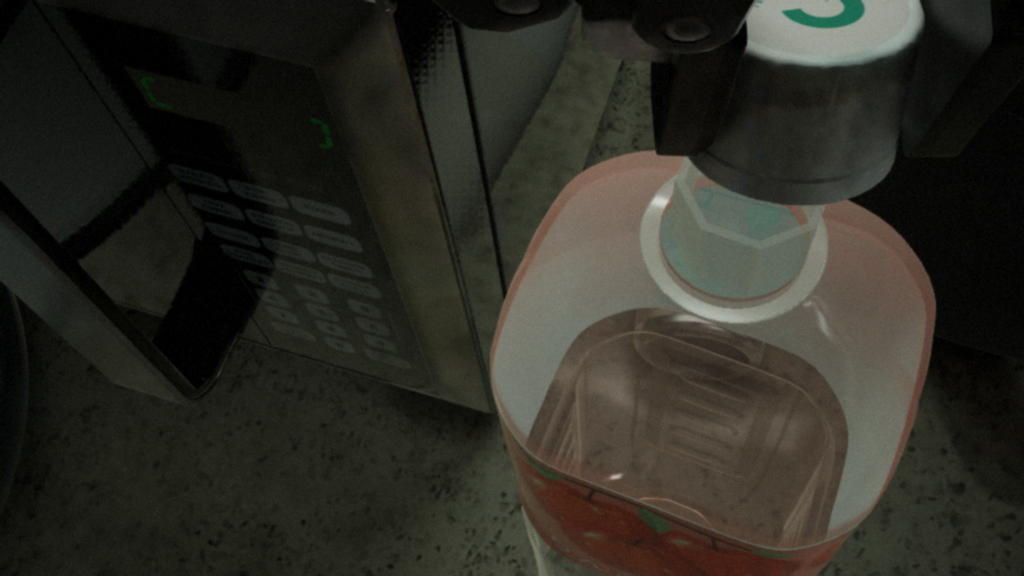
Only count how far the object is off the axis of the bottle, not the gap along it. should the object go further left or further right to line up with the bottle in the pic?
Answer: further left

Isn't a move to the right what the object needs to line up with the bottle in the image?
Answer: No

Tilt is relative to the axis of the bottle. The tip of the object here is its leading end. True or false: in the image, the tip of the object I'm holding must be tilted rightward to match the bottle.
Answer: False

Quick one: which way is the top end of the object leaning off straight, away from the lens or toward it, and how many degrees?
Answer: Away from the lens, 20°
